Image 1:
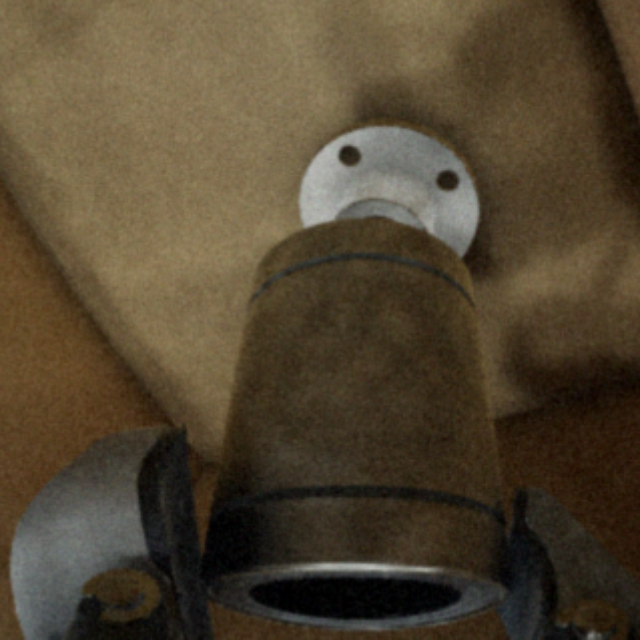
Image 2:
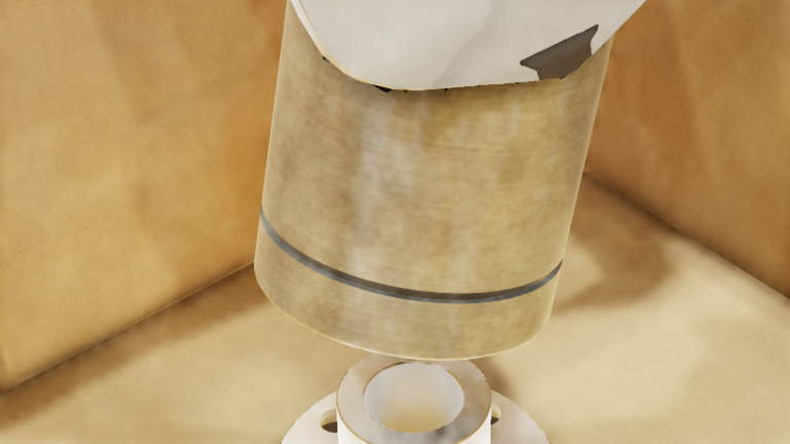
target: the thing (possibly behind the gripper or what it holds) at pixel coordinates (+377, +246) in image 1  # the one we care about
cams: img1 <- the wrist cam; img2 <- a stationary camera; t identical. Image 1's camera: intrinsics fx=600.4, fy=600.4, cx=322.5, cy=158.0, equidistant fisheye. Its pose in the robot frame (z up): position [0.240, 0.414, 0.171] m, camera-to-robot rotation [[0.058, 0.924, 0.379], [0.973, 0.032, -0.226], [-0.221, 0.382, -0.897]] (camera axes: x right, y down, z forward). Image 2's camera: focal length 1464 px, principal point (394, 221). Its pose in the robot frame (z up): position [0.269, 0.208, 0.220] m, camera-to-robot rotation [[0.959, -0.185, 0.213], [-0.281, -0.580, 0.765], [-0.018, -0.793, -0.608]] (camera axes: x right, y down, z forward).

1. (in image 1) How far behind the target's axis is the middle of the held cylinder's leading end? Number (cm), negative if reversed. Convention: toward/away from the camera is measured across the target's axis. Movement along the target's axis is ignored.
-0.16

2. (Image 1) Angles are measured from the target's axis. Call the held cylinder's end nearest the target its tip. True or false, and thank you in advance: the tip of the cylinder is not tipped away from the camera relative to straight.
True

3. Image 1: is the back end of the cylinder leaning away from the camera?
yes

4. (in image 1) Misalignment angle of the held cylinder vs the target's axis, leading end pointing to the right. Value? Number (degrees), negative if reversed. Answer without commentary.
-12

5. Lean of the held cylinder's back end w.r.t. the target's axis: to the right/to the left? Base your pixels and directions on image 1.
Right
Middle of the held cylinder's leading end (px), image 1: (361, 299)
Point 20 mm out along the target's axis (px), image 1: (365, 288)
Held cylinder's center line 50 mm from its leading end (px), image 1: (358, 502)
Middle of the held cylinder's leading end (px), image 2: (402, 283)
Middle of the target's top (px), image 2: (413, 396)
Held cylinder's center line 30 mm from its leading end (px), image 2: (431, 121)
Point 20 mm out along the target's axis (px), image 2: (412, 313)
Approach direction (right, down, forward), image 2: [0.02, 0.79, 0.61]
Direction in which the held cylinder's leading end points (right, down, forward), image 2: [-0.15, 0.89, 0.42]
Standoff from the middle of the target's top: 2.71 cm
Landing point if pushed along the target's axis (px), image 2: (405, 397)
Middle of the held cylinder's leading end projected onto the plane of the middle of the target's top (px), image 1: (378, 241)

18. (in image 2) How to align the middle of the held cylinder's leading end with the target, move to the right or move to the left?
Right

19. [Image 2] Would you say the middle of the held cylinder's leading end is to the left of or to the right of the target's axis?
Left
